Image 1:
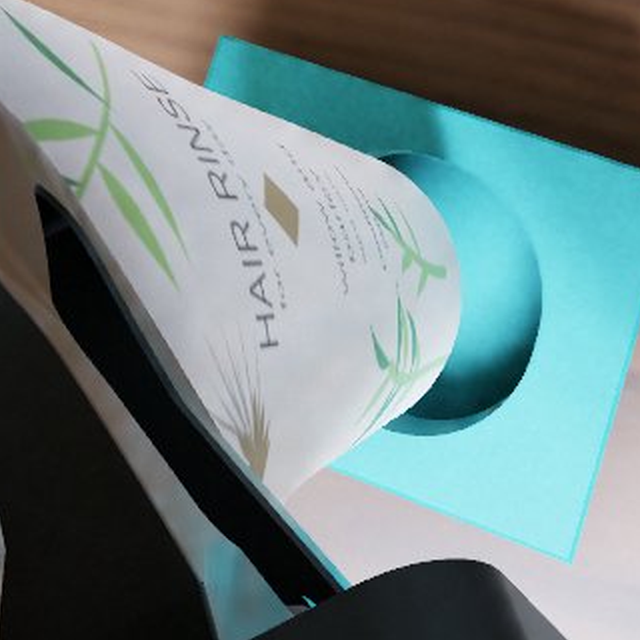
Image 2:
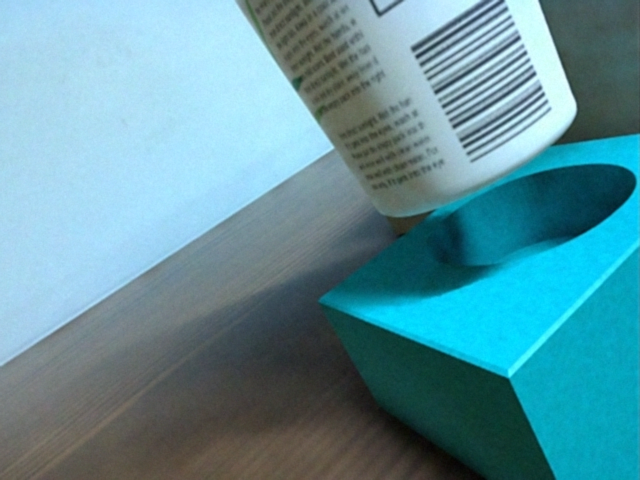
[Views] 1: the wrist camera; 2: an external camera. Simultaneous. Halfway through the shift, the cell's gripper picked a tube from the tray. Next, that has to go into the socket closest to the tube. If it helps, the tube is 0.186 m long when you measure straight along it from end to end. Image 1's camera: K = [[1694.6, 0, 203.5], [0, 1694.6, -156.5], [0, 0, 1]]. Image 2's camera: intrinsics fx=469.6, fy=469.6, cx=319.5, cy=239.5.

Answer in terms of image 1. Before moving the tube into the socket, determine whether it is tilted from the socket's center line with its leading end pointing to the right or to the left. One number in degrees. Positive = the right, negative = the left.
2.0
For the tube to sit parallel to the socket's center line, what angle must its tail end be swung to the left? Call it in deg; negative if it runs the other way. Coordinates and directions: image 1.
-2.0
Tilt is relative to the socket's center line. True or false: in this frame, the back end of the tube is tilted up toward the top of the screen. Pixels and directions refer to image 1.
True
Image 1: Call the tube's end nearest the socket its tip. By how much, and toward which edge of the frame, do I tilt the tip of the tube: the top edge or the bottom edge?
4.0° toward the top edge
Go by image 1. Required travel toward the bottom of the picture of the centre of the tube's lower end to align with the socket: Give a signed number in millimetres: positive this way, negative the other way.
1
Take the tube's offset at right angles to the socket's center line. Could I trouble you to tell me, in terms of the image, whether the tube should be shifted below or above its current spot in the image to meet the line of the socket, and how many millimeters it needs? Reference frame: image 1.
Below, 1 mm
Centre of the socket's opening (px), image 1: (407, 290)
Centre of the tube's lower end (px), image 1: (326, 289)
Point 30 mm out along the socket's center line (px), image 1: (381, 300)
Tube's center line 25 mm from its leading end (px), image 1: (292, 286)
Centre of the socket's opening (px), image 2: (519, 211)
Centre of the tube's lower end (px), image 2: (469, 161)
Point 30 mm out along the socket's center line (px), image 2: (477, 106)
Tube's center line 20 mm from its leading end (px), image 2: (428, 86)
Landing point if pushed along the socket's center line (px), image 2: (500, 234)
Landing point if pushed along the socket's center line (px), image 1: (347, 283)
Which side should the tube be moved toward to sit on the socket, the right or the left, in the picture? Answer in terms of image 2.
right
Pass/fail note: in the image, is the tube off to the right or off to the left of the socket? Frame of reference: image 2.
Off to the left
